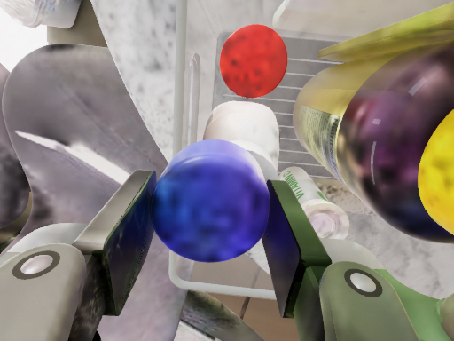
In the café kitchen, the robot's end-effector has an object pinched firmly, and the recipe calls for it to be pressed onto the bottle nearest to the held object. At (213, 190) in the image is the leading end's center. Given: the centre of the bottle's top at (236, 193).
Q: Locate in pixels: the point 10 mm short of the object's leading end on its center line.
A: (211, 204)
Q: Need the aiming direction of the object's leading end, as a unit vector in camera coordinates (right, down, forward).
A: [-0.01, -0.41, 0.91]
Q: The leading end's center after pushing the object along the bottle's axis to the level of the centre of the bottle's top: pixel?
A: (214, 185)
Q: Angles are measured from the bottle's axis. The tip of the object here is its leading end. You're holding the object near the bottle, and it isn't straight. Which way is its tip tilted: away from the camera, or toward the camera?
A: toward
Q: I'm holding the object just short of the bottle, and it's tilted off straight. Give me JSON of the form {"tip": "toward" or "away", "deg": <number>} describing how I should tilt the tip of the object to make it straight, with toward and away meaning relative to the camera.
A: {"tip": "away", "deg": 5}
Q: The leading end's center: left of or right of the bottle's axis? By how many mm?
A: 9.1 mm left
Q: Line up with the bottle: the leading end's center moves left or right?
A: right
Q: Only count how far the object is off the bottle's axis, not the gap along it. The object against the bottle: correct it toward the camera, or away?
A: away
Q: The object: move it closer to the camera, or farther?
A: Farther
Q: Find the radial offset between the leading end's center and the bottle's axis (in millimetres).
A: 9.4
